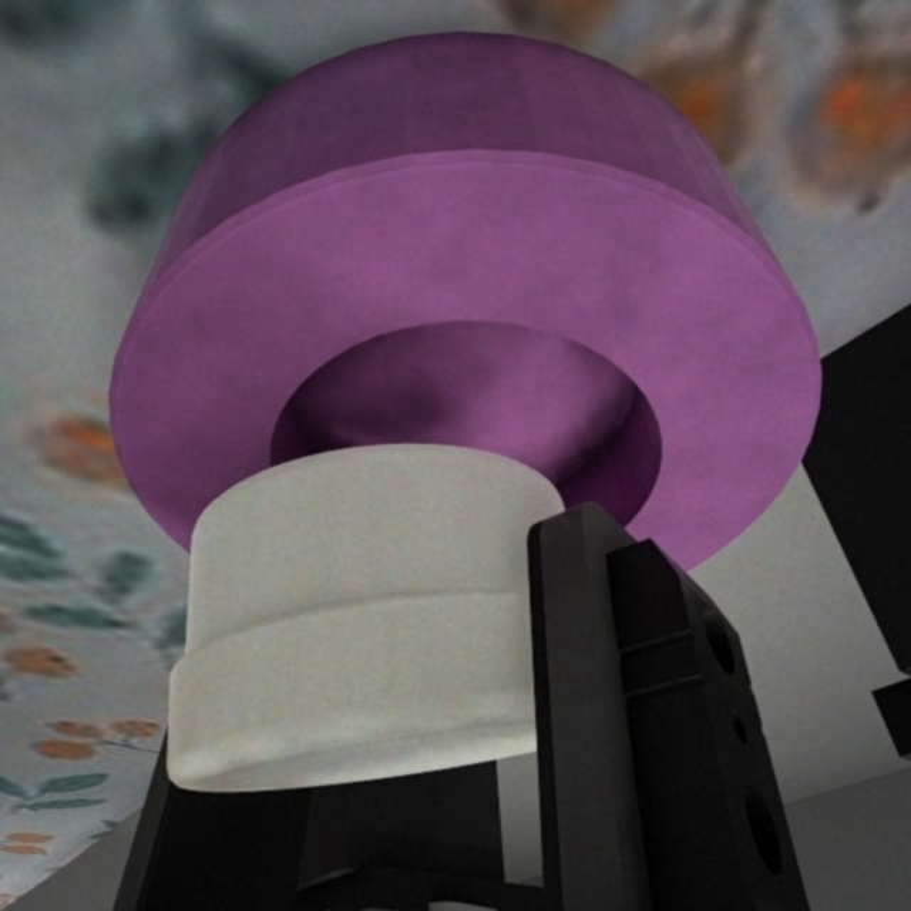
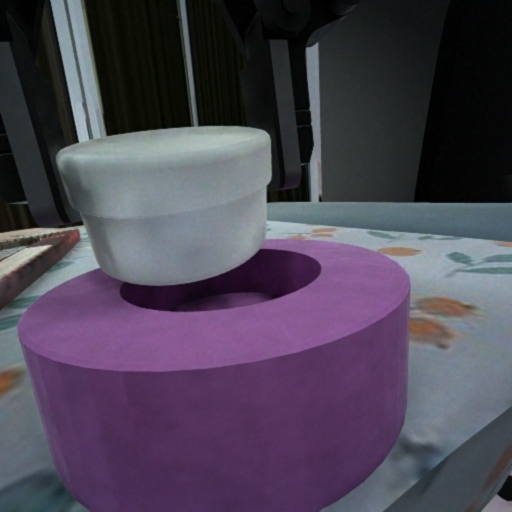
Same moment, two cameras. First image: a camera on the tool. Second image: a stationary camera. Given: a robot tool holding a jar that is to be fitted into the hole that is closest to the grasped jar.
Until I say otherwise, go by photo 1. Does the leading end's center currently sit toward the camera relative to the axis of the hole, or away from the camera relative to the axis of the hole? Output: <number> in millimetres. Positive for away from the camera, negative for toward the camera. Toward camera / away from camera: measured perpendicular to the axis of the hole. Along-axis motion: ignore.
-1
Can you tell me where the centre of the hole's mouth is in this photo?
(467, 480)
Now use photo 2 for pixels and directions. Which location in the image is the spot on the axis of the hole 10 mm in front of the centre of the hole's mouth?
(219, 237)
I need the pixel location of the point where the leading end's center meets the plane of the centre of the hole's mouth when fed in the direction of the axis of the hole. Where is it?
(189, 269)
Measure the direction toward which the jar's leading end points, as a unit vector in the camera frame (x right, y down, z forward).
[0.06, 0.88, 0.47]
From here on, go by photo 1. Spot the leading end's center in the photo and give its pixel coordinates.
(385, 529)
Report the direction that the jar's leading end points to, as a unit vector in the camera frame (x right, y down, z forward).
[-0.14, -0.88, 0.46]
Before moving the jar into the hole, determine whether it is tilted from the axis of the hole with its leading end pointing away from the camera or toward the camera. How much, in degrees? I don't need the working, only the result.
toward, 13.4°
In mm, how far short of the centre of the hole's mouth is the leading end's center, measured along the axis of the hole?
9 mm
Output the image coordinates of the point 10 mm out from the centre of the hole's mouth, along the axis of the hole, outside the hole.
(471, 535)
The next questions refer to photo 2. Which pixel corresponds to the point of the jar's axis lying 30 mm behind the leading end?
(167, 138)
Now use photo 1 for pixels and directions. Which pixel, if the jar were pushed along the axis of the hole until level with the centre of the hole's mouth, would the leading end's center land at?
(386, 479)
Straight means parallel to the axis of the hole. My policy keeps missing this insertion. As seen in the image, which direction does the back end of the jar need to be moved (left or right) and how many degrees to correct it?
Left, 6.4 degrees
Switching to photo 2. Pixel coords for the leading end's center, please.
(185, 240)
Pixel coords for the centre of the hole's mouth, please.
(223, 270)
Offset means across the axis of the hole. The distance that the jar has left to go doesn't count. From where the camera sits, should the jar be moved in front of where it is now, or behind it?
in front
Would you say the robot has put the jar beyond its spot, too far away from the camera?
Yes
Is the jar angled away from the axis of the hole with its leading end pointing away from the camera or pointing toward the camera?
away
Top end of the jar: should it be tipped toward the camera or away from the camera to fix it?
away
